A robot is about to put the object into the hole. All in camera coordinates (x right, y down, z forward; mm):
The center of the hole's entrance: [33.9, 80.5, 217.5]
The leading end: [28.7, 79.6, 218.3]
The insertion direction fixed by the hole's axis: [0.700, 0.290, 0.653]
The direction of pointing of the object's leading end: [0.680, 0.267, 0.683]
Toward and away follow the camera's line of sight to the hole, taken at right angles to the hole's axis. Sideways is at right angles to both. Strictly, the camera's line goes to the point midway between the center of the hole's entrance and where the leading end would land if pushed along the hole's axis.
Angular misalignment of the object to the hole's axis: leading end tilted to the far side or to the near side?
Far side
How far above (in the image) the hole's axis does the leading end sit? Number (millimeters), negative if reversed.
0.7
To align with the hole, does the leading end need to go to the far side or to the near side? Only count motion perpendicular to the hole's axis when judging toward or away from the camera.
Near side
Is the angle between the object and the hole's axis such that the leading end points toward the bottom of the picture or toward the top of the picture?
Up
